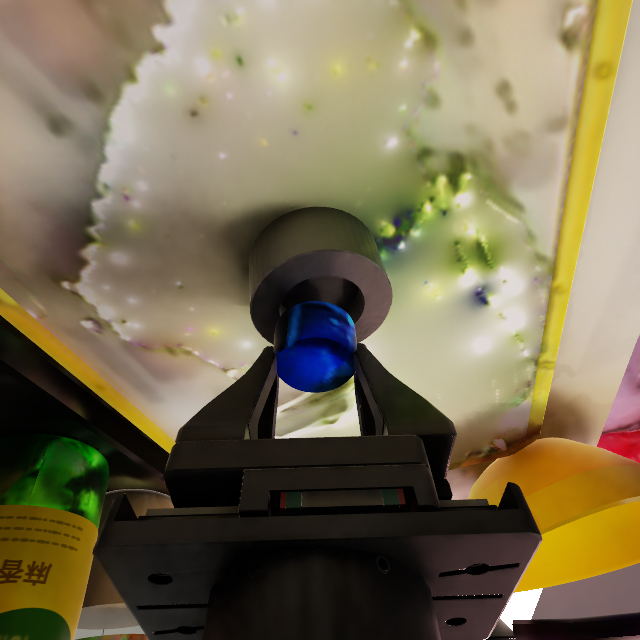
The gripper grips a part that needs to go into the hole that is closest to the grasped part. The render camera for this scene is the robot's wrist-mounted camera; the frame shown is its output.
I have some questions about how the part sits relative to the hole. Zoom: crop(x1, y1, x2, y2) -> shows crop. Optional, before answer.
crop(210, 210, 410, 410)
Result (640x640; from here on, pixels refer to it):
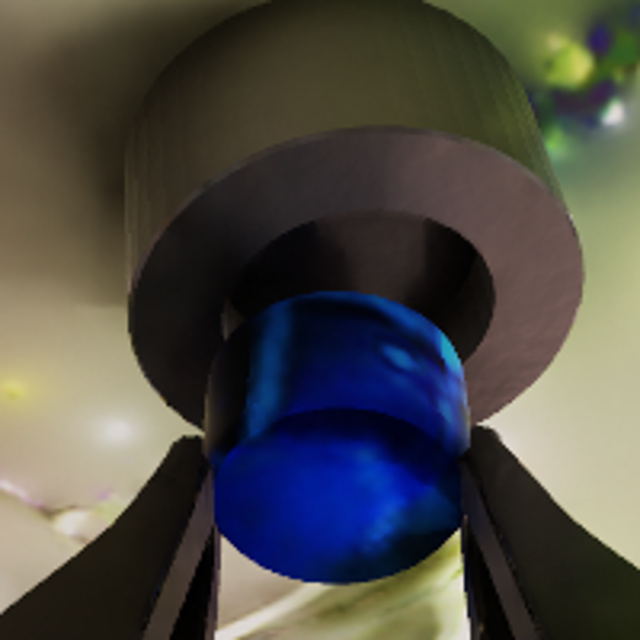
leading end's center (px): [336, 393]
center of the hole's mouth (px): [359, 316]
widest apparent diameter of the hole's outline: 274 px
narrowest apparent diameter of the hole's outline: 196 px
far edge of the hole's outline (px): [374, 407]
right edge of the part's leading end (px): [464, 379]
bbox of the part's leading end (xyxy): [208, 291, 464, 484]
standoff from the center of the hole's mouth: 5.7 mm
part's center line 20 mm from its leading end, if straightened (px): [354, 502]
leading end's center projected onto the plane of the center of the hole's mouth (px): [331, 365]
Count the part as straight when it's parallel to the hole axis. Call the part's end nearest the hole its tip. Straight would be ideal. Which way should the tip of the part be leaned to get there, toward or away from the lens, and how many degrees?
Toward the lens, 7°
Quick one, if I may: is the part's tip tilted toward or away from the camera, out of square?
Away
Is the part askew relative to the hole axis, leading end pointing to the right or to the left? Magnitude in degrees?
right, 5°
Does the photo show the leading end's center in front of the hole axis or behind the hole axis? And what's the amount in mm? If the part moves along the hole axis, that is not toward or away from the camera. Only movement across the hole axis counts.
behind, 8.9 mm
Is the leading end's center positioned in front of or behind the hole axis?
behind
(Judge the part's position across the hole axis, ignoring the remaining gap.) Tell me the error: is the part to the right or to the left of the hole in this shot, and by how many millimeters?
To the left, 5.2 millimeters
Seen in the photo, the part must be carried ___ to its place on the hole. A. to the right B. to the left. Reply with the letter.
A
